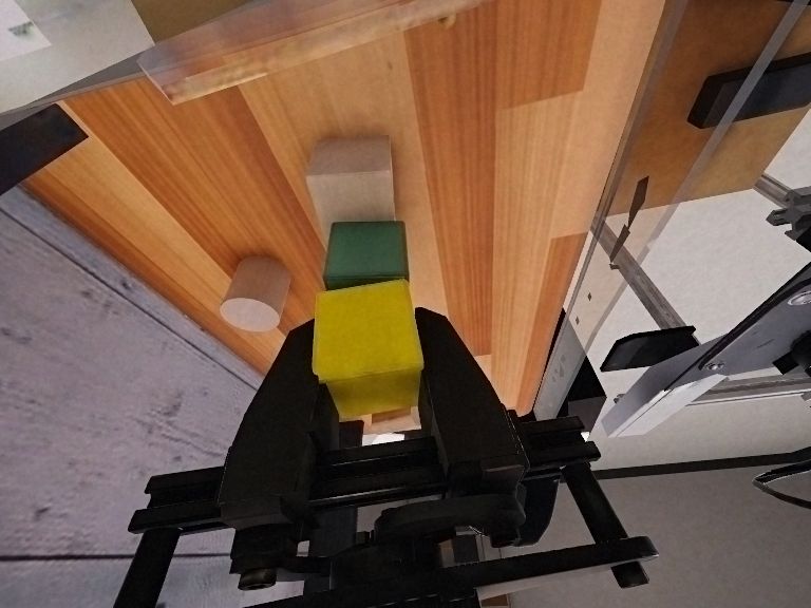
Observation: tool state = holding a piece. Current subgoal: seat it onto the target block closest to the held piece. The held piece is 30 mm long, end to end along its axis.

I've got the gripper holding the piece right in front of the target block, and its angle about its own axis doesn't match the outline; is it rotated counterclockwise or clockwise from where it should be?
It's rotated 5° counterclockwise from where it should be.

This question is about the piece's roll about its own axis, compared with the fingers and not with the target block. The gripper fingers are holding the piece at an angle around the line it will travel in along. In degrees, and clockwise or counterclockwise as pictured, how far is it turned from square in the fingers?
6 degrees, counterclockwise

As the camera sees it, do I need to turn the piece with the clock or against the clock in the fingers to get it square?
with

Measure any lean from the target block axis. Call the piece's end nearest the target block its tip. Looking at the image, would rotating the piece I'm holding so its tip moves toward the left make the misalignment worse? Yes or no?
Yes
